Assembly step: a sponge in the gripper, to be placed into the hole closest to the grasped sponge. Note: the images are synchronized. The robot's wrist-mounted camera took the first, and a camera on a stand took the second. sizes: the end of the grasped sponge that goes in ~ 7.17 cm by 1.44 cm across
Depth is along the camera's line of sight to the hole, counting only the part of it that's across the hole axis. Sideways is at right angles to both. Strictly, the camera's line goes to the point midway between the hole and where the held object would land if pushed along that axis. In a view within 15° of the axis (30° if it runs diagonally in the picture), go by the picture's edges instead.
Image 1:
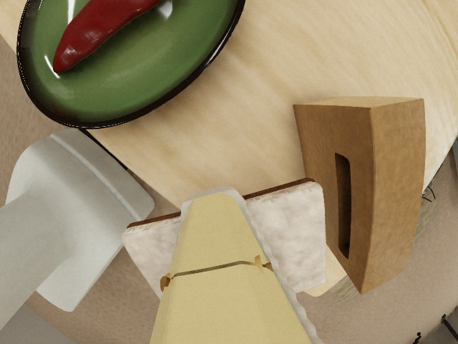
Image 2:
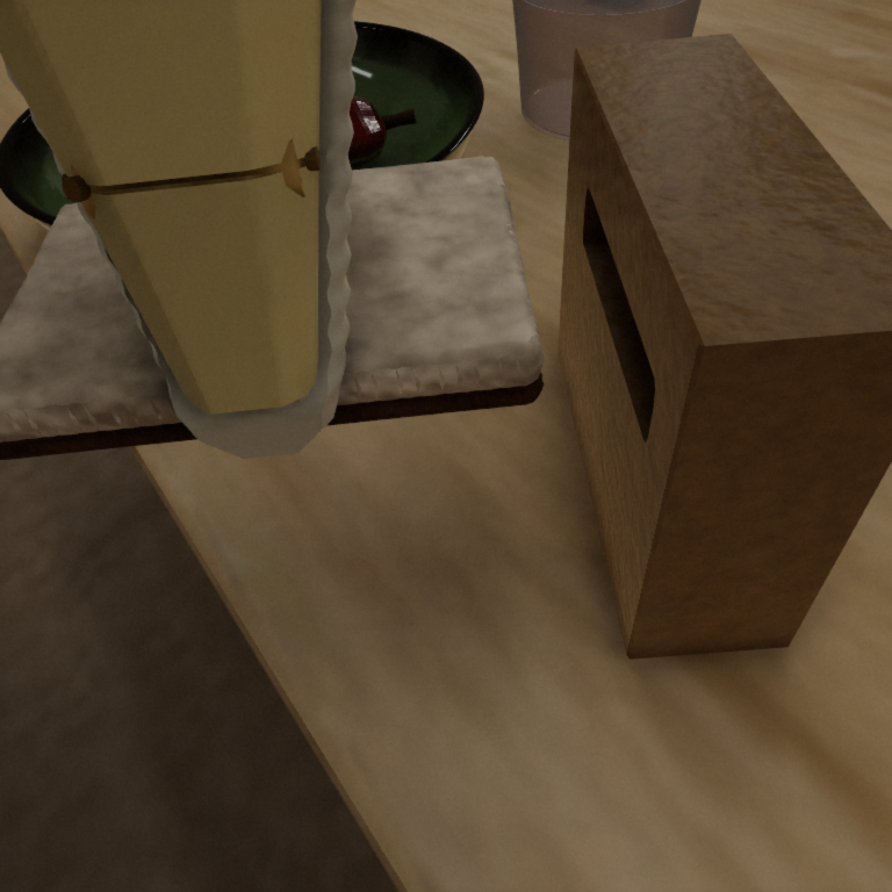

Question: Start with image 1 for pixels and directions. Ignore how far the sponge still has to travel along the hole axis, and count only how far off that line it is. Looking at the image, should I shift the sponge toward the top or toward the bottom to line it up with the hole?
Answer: Shift it toward the top of the image.

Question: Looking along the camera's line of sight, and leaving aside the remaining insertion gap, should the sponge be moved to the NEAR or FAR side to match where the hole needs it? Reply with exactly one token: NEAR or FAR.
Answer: FAR
